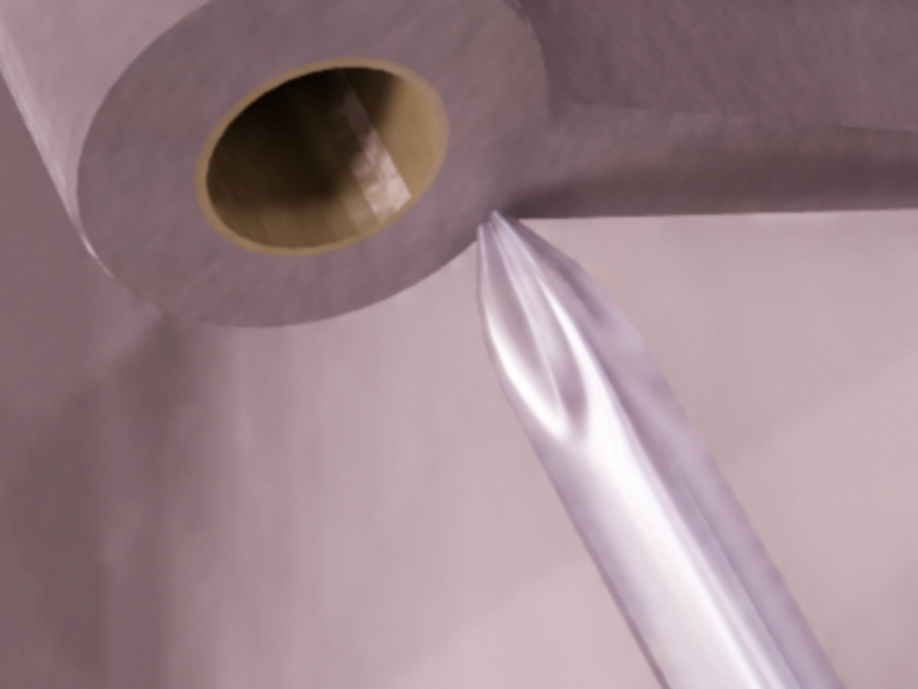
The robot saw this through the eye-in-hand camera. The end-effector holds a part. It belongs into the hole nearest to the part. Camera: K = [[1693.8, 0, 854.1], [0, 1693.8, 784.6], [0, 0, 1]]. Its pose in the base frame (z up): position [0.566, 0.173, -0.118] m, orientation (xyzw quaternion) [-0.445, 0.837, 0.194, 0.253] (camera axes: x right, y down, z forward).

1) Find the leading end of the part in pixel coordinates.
(495, 223)
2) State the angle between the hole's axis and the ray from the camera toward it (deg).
50°
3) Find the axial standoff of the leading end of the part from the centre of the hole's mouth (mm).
0.8 mm
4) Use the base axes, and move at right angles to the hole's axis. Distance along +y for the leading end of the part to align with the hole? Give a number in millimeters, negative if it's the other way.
-0.5
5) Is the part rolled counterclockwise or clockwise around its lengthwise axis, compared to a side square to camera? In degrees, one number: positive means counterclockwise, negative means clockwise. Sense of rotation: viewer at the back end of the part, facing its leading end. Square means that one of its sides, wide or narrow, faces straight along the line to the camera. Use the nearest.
27
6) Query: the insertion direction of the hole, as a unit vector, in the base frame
[1.00, 0.00, 0.00]
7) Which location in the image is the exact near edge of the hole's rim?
(278, 84)
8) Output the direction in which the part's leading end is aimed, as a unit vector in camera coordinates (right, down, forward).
[-0.48, -0.85, 0.19]
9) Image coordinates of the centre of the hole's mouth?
(326, 162)
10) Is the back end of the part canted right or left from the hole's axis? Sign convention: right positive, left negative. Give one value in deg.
0
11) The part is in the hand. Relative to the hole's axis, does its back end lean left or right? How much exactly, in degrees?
0°
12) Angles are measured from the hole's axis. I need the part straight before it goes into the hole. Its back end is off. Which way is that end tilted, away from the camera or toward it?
Away from the camera.
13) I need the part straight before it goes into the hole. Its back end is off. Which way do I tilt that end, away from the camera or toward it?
Toward the camera.
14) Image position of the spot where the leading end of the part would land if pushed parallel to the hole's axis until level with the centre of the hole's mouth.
(486, 208)
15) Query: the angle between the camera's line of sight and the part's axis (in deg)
57°
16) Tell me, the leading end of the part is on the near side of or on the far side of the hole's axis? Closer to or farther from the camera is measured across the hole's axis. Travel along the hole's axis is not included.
far side
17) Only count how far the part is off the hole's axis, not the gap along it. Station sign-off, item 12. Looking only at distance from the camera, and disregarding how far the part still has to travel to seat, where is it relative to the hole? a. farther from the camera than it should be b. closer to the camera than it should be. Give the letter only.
a
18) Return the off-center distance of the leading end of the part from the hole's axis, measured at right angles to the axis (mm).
8.0 mm
